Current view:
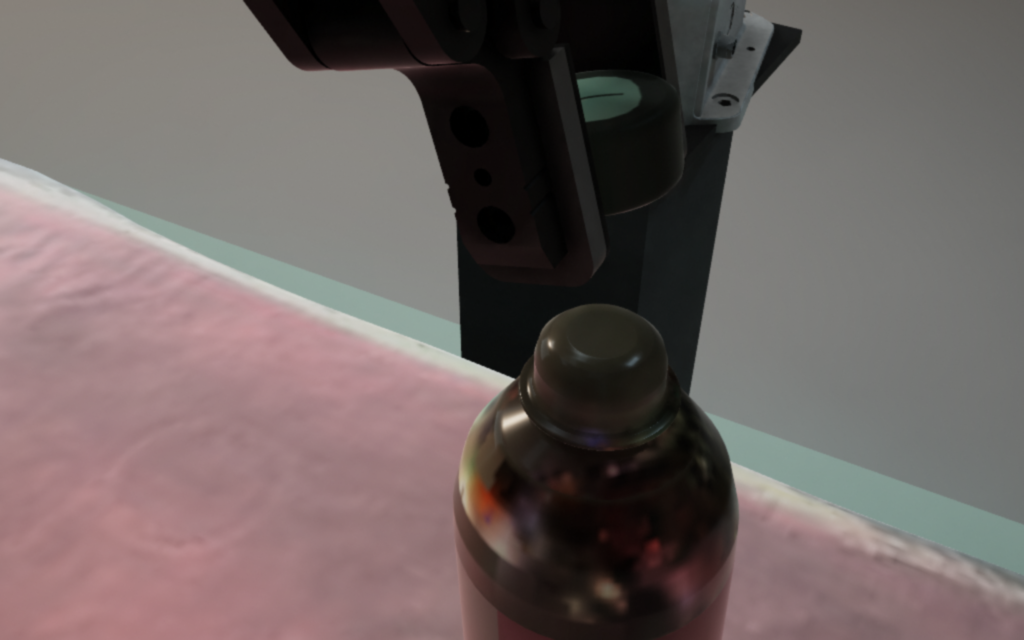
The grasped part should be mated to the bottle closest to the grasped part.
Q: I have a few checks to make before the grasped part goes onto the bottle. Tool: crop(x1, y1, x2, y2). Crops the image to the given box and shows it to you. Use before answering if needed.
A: crop(480, 0, 890, 410)
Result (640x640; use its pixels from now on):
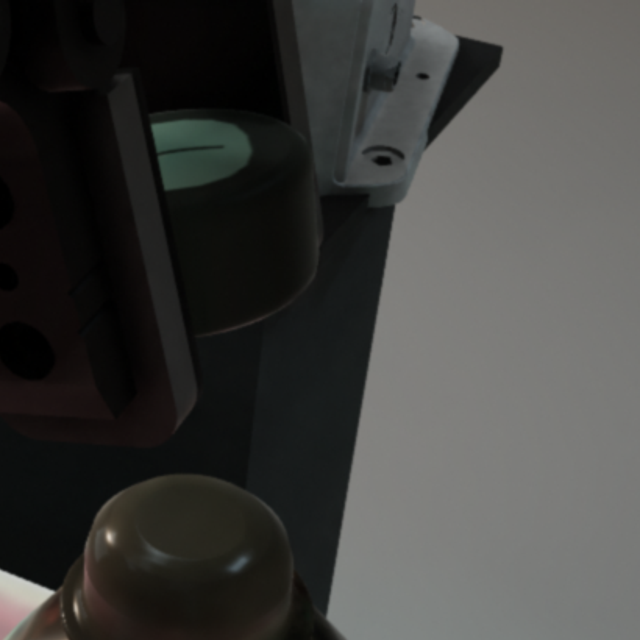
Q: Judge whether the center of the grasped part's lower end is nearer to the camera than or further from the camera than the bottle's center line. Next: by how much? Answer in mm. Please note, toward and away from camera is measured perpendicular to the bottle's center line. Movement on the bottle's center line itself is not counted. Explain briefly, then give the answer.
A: Lower end at [183, 283], bottle at [191, 521]
Gap along the axis ≈ 32.8 mm
Pushed straight on, it lands at [167, 509]
Its miss has a component of 9.7 px further from the camera
Scale that way ≈ 5.31 px/mm
Offset = 9.7 / 5.31 = 1.8 mm
Final answer: 1.8 mm further
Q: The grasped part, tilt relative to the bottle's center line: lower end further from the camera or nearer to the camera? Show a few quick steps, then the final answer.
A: If it were straight, the grasped part would be seen about 58° from end-on
It's seen about 63° from end-on
Its back end leans 63 - 58 = 5° further from the camera, so its lower end points nearer to the camera
Final answer: Nearer
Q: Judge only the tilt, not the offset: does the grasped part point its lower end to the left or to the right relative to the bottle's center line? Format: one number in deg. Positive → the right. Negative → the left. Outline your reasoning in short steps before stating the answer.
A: Lower end at [183, 283]
10 mm back along its center line: [175, 199]
If it were straight, that would be at [189, 203]
The difference has a component of 13.6 px to the left
At about 9.44 px/mm, that's 13.6 / 9.44 = 1.4 mm
Its back end leans asin(1.4 / 10) = 8° that way, so its lower end points to the right
Final answer: 8
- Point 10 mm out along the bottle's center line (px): [196, 457]
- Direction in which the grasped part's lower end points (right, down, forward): [0.13, 0.82, 0.56]
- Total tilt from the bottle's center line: 10°
